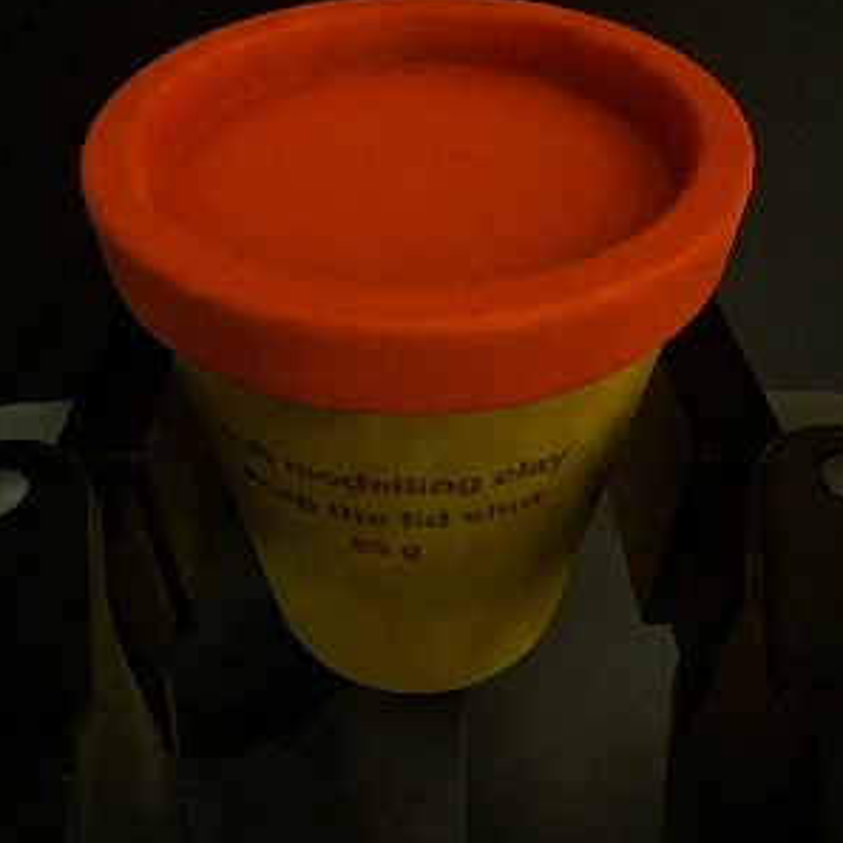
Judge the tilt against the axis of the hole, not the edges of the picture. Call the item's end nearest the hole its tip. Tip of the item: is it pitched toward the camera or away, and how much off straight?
Toward, 8.7°
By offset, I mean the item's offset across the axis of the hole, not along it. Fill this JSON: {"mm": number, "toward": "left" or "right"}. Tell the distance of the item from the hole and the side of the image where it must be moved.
{"mm": 26.4, "toward": "left"}
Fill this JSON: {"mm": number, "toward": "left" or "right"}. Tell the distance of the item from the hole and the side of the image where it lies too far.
{"mm": 26.4, "toward": "right"}
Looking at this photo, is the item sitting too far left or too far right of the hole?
It's sitting too far right.
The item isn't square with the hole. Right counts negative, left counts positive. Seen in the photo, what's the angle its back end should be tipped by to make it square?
3.0°
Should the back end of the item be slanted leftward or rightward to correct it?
It should be slanted leftward.
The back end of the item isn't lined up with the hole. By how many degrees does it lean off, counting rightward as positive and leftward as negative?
+3.0°
